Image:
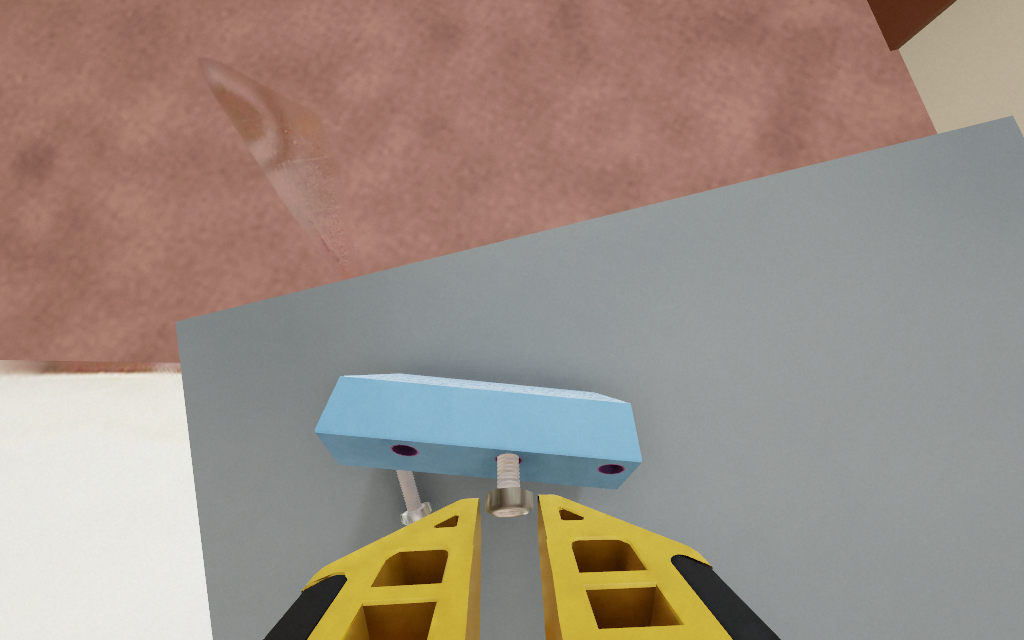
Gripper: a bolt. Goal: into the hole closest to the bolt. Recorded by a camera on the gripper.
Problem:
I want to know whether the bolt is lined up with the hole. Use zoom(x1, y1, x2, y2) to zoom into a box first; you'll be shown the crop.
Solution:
zoom(450, 430, 550, 530)
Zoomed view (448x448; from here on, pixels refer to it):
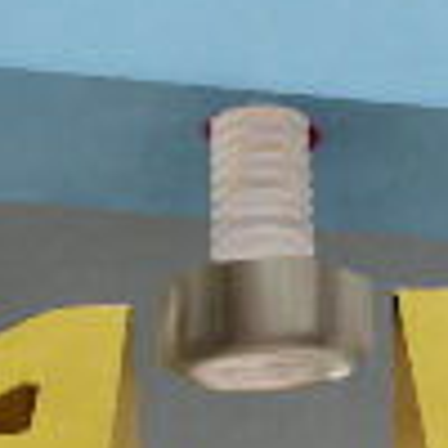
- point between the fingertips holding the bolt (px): (264, 355)
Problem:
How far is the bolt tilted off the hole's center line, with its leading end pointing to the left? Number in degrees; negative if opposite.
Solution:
+5
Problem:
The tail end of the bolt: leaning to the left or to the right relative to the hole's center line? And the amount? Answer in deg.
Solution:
right, 5 degrees
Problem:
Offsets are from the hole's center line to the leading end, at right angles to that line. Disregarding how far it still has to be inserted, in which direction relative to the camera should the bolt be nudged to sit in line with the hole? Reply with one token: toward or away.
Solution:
away
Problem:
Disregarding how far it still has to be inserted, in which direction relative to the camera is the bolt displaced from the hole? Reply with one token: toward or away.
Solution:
toward
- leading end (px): (259, 125)
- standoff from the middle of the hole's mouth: 0.4 mm
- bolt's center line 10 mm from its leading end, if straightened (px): (247, 307)
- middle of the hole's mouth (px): (262, 134)
